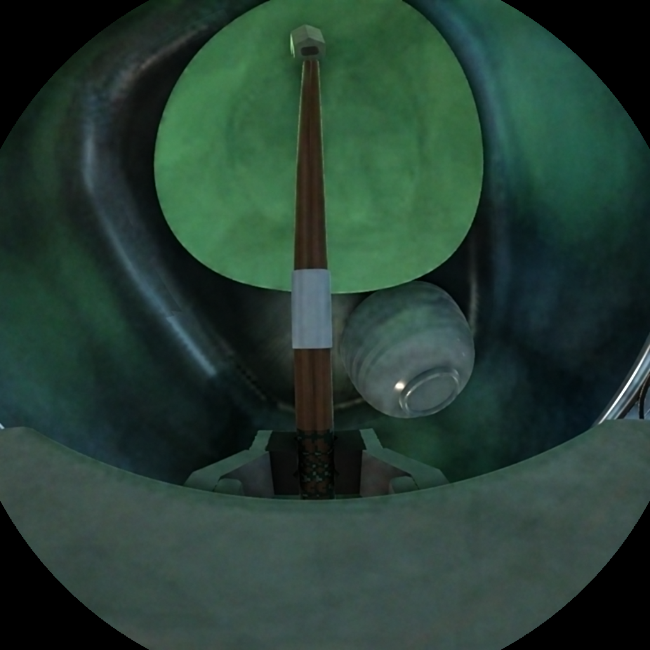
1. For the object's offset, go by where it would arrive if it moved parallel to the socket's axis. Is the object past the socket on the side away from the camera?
Yes

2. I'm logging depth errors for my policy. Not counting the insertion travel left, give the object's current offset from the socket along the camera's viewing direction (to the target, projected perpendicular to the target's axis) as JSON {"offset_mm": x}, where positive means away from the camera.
{"offset_mm": 3.7}

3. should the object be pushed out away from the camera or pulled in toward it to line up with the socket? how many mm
pulled in toward the camera, 3.7 mm

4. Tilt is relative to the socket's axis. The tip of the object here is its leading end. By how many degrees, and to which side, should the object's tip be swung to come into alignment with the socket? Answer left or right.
6 degrees, left

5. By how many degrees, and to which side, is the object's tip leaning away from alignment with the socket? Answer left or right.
6 degrees, right

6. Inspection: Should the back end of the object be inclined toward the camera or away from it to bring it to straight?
The back end should be inclined 2° away from the camera.

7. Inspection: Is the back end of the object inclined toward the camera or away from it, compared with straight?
The back end is inclined 2° toward the camera.

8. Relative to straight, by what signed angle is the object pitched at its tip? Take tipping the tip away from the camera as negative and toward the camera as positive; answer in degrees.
-2°
